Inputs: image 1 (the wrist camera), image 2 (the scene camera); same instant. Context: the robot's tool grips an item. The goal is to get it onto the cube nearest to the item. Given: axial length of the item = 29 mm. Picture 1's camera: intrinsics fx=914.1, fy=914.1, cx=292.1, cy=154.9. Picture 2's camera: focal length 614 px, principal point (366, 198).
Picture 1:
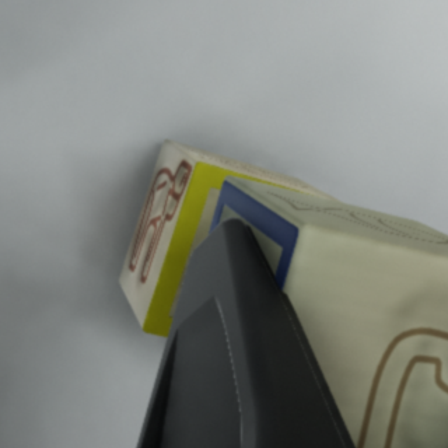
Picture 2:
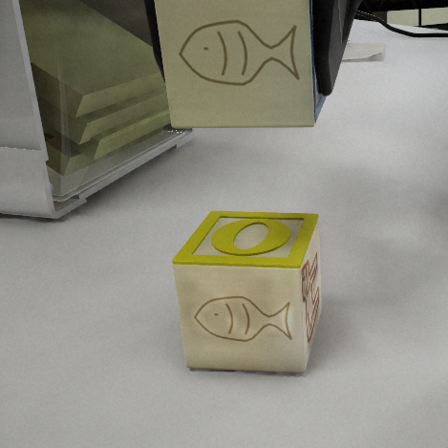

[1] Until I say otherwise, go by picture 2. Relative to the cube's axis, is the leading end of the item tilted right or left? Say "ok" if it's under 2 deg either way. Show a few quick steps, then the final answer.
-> Leading end at (256, 111)
20 mm back along its center line: (249, 16)
If it were straight, that would be at (250, 16)
The difference has a component of 1.6 px left
At about 4.88 px/mm, that's 1.6 / 4.88 = 0.3 mm
Its back end leans asin(0.3 / 20) = 1° that way, so its leading end points right
Answer: ok

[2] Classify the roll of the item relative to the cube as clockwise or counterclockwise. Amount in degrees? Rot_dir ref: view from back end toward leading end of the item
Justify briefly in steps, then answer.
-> Across its leading end, its midline runs from (191, 111) to (322, 110)
Matched to the cube, that would run from (192, 111) to (322, 111)
So it's rolled about 2° counterclockwise
Answer: 2 deg counterclockwise

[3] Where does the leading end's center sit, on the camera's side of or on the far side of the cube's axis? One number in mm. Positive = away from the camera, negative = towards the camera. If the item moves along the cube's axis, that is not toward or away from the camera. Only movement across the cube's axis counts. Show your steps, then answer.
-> Picture 2: leading end at (256, 111), cube at (251, 235)
Picture 1: leading end at (295, 303), cube at (252, 268)
Let g be the gap along the axis, d the offset away from picture 2's camera, and s the offset to the right in picture 2
s ≈ 3.3 mm
In picture 2 it looks 27.0 mm out along the axis: 0.91 g + 0.42 d = 27.0
In picture 1 it looks -0.6 mm across the axis (down is positive): 0.74 d + 0.67 s = -0.6
Solving: g = 31.4 mm, d = -3.8 mm
Answer: -3.8

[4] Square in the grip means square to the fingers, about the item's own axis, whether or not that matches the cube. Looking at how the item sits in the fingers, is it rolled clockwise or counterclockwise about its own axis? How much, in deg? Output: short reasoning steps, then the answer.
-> Across its leading end, its midline runs from (191, 111) to (322, 110)
Square in the fingers, that would run from (191, 111) to (322, 110)
So it's rolled about 0°
Answer: 0 deg

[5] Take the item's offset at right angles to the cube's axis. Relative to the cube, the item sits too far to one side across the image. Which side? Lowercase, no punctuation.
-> right
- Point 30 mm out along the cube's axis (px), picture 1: (313, 326)
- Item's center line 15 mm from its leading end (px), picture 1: (338, 341)
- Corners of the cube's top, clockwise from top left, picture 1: (197, 160), (357, 207), (303, 369), (141, 332)
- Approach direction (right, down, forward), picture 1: [-0.32, -0.15, 0.94]
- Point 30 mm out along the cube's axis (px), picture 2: (242, 114)
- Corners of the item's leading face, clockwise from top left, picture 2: (170, 129), (209, 97), (328, 96), (315, 128)
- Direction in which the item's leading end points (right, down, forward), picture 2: [0.02, 0.93, 0.37]
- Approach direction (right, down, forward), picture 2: [0.00, 0.93, 0.37]
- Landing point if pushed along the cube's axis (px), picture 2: (265, 240)
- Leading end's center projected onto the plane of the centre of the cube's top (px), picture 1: (234, 245)
